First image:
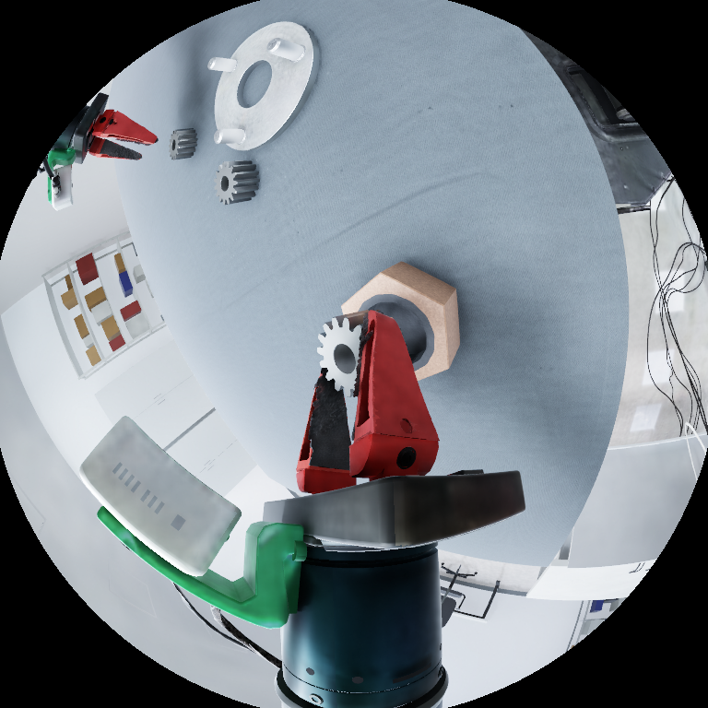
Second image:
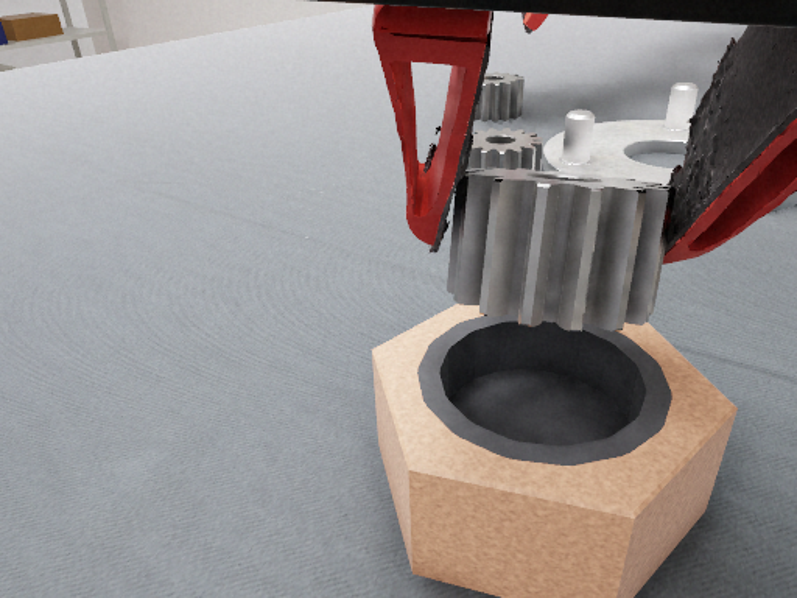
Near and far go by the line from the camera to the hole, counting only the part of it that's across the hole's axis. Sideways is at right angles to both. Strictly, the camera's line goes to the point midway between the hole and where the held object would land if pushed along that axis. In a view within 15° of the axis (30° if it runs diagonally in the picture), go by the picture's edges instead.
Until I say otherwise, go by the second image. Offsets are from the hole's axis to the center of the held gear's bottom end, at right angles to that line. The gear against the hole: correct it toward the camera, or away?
toward the camera

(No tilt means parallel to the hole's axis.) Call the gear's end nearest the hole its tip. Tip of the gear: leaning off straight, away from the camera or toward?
Toward

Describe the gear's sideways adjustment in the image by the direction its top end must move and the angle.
Left, 2°
